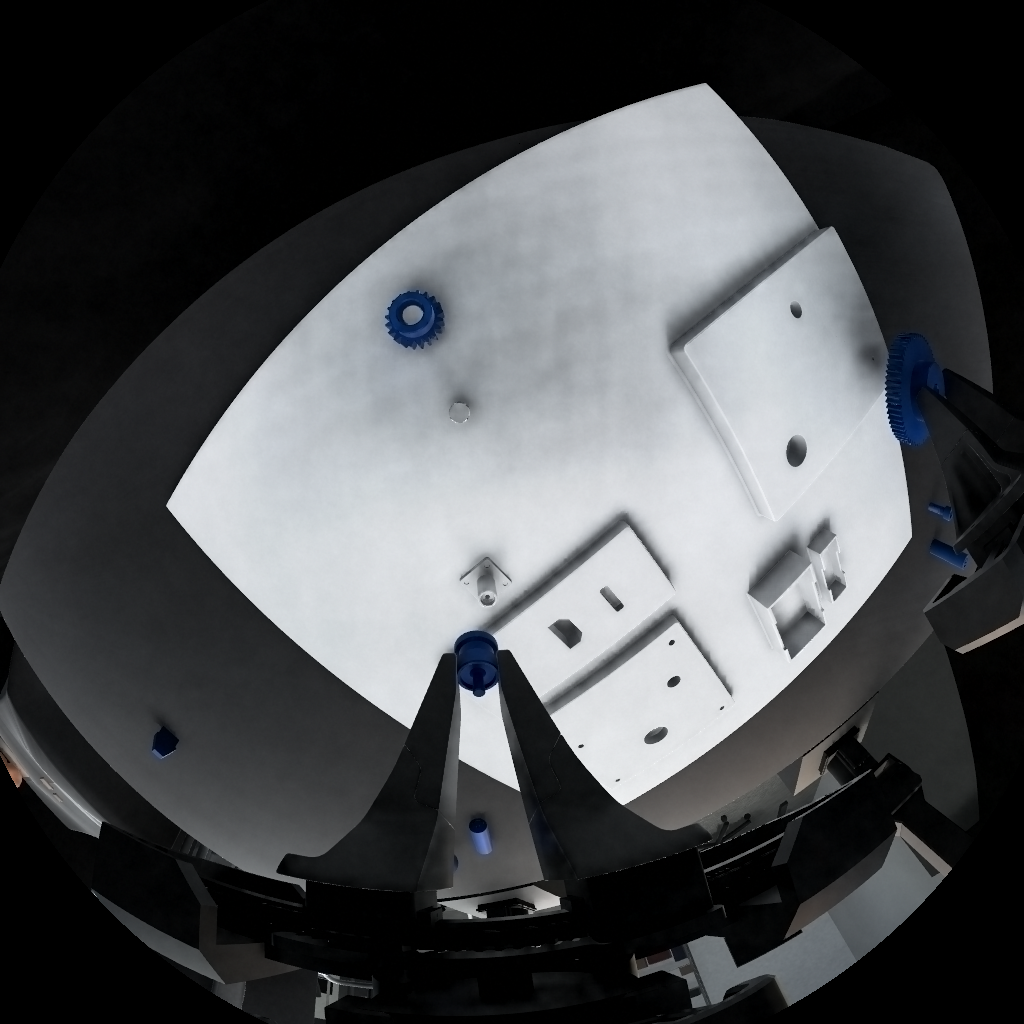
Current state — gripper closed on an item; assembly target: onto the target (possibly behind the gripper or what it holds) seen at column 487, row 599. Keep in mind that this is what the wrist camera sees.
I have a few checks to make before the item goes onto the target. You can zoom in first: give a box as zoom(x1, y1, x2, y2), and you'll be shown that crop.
zoom(390, 530, 550, 690)
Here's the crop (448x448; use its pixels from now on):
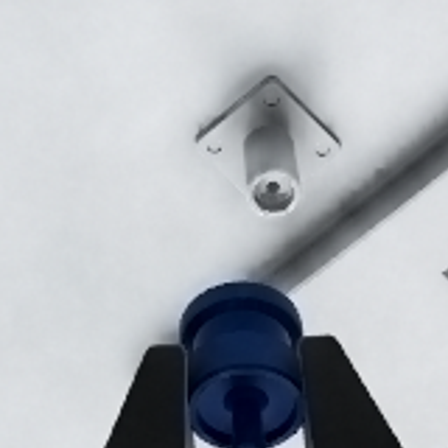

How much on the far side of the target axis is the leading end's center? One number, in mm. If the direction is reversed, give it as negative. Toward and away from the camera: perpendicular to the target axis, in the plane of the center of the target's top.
-3.2

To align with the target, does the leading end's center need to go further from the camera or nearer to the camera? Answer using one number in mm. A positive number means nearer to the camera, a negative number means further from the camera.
-3.2

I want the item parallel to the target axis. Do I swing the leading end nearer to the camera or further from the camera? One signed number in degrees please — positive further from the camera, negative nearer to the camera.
1.5

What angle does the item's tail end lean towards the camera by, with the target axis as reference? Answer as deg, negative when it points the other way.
-1.5

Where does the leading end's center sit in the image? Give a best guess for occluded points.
(240,327)

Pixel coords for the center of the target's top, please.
(274,194)

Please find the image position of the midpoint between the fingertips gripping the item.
(231,364)

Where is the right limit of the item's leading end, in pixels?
(302,322)

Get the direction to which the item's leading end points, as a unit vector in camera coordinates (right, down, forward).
[-0.12, -0.32, 0.94]

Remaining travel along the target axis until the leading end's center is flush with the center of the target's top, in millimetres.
36.9 mm

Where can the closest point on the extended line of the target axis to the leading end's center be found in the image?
(292,344)

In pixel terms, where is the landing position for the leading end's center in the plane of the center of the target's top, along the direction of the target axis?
(232,178)
